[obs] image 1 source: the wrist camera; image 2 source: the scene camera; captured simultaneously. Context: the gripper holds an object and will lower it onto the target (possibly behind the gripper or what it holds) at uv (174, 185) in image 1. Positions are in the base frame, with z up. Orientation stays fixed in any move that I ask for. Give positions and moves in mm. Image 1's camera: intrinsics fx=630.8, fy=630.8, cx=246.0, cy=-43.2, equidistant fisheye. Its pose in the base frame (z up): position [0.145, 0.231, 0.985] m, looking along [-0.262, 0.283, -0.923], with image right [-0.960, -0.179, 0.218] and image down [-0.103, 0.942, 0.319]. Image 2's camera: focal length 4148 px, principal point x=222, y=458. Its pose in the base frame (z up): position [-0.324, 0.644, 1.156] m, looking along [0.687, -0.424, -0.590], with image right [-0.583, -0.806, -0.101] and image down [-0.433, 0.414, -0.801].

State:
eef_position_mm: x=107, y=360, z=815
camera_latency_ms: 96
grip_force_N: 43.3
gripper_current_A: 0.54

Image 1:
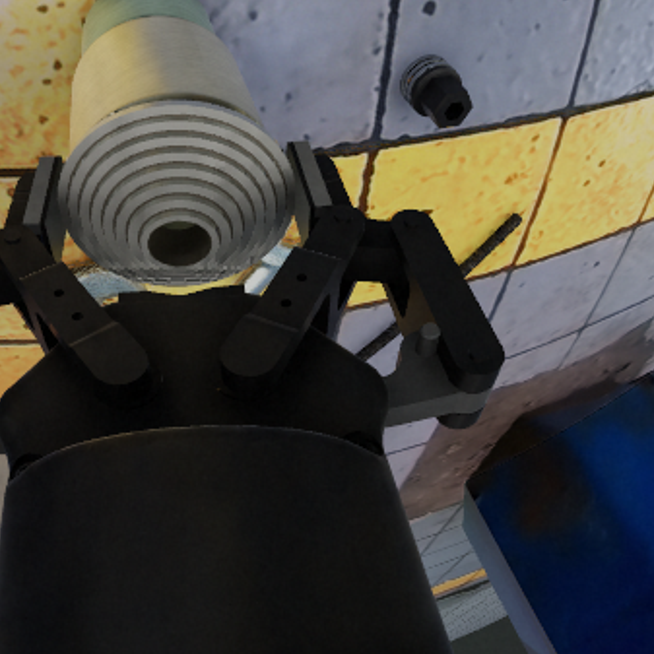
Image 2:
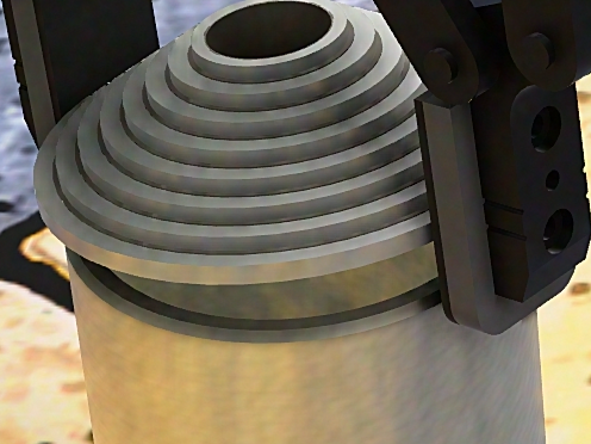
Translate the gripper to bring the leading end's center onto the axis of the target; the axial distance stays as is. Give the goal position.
x=107, y=360, z=815
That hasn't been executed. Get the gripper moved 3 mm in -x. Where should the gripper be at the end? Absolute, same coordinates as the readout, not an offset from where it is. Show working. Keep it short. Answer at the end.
Now at x=107, y=360, z=815
Move by x=-3, y=0, z=0
x: 107 - 3 = 104
y: 360 + 0 = 360
z: 815 + 0 = 815
=> x=104, y=360, z=815
